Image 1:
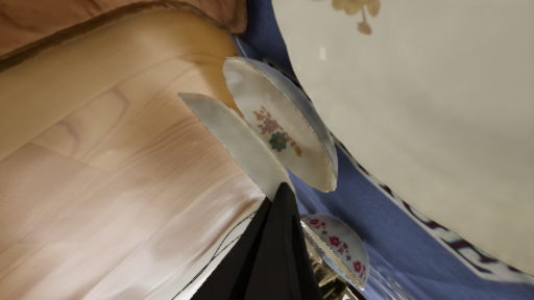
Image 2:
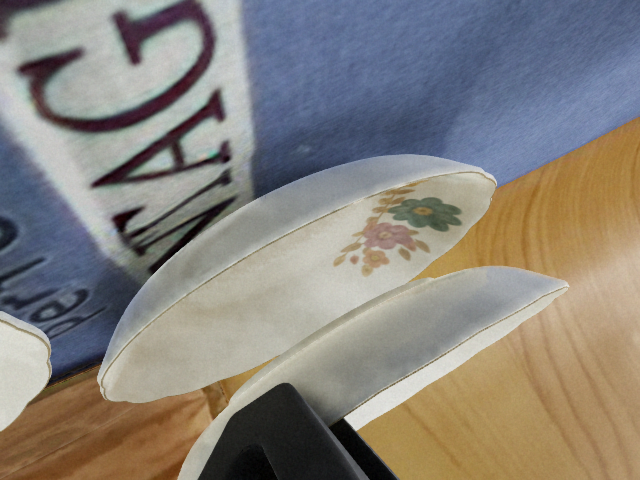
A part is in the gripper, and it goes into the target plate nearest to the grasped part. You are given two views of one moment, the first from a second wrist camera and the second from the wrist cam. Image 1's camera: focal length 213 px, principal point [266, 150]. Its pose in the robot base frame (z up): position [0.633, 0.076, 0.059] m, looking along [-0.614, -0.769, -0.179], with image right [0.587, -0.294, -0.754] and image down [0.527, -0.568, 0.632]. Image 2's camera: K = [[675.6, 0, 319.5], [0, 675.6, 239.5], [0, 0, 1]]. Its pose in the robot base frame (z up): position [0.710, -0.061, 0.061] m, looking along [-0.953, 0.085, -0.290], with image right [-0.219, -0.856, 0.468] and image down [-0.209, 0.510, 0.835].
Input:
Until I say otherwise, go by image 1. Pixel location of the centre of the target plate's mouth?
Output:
[273, 131]
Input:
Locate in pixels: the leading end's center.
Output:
[258, 143]
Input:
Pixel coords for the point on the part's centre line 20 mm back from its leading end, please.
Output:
[236, 161]
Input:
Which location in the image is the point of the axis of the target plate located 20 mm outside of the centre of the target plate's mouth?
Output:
[252, 148]
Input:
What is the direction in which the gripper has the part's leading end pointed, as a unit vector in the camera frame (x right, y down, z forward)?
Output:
[0.75, -0.65, 0.14]
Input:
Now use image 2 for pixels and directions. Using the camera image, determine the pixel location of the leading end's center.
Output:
[334, 344]
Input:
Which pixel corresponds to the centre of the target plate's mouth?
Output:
[308, 298]
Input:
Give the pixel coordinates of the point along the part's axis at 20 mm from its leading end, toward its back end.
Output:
[375, 412]
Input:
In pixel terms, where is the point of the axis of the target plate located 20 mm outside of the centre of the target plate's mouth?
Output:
[344, 364]
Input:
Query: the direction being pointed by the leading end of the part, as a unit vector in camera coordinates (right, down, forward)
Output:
[-0.51, -0.81, 0.29]
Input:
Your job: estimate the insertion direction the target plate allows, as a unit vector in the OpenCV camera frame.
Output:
[-0.47, -0.83, 0.29]
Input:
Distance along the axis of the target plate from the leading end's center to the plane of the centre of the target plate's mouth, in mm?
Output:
14.0 mm
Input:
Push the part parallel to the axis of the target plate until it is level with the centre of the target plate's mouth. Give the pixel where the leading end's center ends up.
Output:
[309, 298]
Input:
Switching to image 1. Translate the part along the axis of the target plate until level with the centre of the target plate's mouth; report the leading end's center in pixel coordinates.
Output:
[273, 130]
